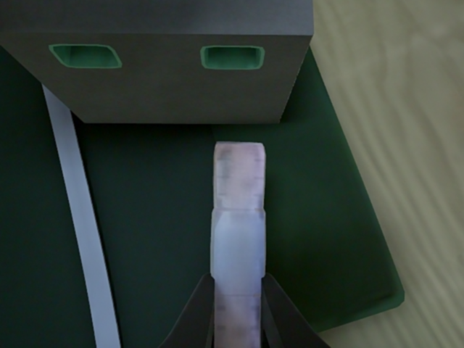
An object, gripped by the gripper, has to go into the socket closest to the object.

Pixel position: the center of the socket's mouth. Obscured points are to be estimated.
[232, 58]

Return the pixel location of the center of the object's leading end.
[239, 143]

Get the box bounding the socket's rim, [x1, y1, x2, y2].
[203, 46, 262, 68]

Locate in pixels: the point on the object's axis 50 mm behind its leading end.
[236, 320]

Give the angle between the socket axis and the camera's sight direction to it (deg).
61°

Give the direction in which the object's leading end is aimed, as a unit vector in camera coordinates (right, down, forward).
[0.02, -0.99, 0.14]

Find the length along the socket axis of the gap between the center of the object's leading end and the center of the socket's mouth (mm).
22.2 mm

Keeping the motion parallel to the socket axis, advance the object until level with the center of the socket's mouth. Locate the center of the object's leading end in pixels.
[239, 73]

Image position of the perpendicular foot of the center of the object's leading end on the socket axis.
[232, 133]

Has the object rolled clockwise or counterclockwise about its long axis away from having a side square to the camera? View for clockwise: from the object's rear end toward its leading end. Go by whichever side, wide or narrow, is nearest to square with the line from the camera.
clockwise

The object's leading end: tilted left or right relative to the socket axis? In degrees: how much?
right, 1°

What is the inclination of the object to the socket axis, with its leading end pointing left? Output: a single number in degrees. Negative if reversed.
-1

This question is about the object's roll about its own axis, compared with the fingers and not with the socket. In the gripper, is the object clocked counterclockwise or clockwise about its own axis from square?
clockwise

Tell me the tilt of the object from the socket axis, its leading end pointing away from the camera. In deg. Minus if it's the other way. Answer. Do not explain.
-4

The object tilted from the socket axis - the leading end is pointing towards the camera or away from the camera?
towards

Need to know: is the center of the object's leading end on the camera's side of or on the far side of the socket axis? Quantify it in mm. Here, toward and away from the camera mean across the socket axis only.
far side, 9.5 mm

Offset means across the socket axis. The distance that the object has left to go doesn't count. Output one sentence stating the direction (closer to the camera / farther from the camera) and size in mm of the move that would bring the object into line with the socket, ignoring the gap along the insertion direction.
Move it 9.5 mm closer to the camera.
